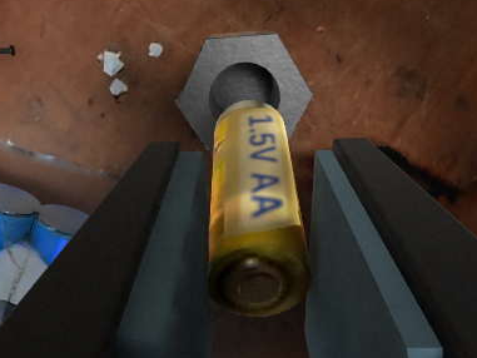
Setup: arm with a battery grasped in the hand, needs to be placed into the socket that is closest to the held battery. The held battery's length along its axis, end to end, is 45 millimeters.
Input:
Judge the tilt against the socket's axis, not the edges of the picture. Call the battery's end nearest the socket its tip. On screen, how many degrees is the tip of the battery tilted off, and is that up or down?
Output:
15.6°, up

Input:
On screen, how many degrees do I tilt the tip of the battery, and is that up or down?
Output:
15.6°, down

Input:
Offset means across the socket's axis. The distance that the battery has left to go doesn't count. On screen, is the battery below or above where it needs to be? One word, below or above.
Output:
below

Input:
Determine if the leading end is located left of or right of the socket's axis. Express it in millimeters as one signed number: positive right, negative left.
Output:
0.4

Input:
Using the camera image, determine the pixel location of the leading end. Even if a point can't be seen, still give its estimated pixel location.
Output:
(249, 131)

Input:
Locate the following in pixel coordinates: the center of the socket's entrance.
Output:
(244, 100)

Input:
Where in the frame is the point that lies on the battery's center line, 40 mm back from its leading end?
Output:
(258, 264)

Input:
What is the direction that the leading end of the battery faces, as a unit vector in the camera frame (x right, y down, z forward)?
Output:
[0.02, -0.64, 0.77]

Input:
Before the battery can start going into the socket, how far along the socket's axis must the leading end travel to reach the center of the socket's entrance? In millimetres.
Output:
Unclear when looking along the axis: roughly 31 to 46 mm. A side view would settle it.

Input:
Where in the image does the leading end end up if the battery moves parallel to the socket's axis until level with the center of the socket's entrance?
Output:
(246, 106)

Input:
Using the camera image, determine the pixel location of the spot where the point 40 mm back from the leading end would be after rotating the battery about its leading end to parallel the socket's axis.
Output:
(259, 194)
